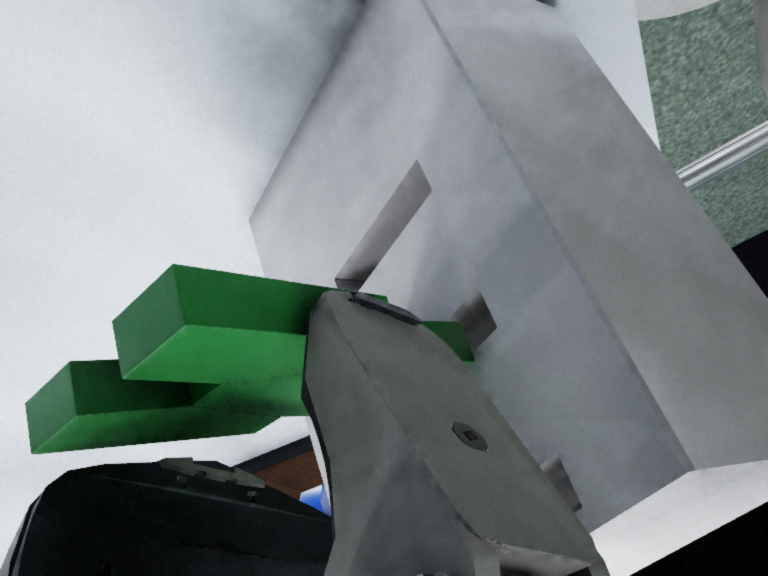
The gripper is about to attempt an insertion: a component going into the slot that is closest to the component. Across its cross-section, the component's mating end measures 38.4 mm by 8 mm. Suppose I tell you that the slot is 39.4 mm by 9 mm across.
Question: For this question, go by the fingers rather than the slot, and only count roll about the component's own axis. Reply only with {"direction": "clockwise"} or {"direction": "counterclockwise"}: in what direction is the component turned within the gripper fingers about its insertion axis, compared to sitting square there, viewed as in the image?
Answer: {"direction": "clockwise"}

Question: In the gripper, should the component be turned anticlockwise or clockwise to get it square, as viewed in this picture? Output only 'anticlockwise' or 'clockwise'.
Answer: anticlockwise

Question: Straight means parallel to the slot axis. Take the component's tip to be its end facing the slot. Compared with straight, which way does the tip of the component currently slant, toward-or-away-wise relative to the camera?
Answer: Away from the camera

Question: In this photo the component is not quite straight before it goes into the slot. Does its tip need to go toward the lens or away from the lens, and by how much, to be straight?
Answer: Toward the lens, 13°

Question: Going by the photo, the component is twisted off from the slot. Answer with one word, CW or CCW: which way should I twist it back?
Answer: CCW

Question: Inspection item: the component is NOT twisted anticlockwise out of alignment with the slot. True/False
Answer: True
